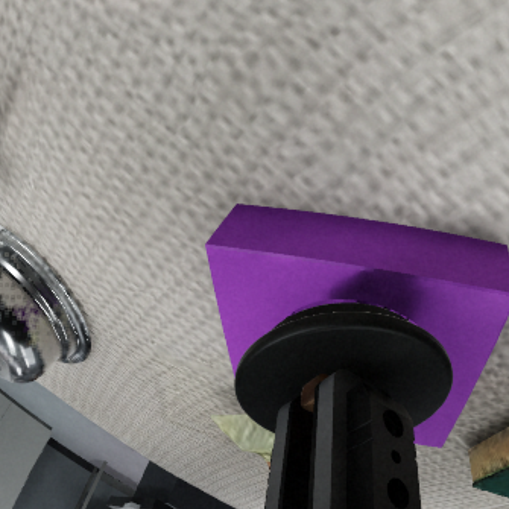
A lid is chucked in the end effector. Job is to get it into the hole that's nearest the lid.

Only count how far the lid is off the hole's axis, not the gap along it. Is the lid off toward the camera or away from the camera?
toward the camera

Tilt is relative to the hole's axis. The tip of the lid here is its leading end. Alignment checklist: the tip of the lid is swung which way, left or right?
left

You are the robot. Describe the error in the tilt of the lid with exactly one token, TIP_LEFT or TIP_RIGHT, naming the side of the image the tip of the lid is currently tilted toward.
TIP_LEFT

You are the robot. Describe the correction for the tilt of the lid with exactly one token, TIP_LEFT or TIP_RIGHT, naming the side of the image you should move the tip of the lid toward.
TIP_RIGHT
